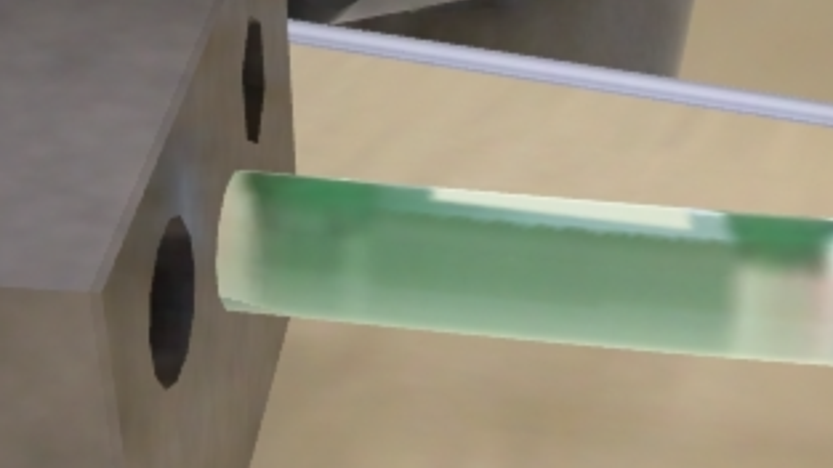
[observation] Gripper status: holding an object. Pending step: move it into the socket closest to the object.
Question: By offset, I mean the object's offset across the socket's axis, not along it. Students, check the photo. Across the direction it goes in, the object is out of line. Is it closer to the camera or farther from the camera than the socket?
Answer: Farther
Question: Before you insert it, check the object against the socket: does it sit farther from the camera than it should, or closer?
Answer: Farther
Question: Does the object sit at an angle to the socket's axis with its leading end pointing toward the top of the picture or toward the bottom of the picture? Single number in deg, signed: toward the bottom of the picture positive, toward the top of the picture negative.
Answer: -1
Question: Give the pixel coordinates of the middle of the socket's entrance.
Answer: (173, 303)
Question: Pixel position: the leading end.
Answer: (232, 239)
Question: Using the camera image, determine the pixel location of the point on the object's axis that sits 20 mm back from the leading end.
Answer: (536, 265)
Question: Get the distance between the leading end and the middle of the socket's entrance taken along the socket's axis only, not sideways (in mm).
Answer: 3
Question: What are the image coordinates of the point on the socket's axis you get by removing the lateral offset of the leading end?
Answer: (220, 305)
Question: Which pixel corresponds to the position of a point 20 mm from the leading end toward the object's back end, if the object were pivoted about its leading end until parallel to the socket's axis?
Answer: (537, 257)
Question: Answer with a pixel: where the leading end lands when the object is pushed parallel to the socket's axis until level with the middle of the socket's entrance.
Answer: (186, 237)
